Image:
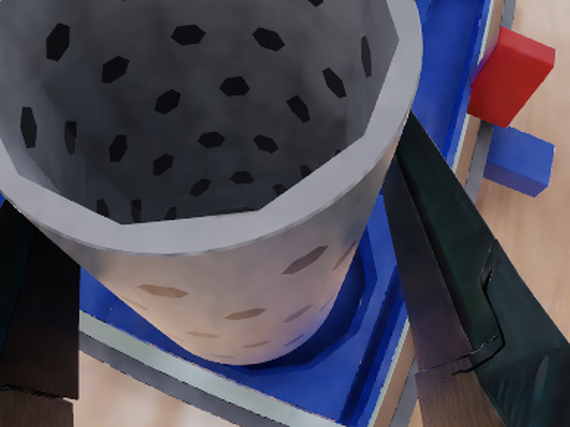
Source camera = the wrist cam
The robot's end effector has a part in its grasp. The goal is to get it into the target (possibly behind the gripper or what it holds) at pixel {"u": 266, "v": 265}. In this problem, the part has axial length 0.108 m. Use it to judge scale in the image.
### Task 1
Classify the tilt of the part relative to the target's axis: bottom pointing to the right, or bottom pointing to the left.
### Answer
right

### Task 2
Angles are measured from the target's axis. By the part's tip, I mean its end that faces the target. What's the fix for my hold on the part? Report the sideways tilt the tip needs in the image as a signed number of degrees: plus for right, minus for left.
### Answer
-4°

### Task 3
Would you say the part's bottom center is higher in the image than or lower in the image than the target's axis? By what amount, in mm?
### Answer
2.0 mm lower

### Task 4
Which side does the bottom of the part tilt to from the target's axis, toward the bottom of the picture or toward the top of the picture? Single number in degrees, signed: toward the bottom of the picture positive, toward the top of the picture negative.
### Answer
1

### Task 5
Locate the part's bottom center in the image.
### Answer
(240, 265)

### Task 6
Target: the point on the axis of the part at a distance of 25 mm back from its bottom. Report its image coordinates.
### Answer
(233, 238)

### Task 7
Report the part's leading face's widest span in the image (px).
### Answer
199

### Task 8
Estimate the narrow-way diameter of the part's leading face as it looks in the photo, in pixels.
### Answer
189

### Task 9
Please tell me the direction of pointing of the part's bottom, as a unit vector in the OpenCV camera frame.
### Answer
[0.03, 0.51, 0.86]

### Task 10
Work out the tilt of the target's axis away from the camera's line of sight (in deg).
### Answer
15

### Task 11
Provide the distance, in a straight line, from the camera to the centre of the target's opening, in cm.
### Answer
17.3 cm

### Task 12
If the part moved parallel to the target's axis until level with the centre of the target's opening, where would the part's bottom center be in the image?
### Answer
(239, 271)
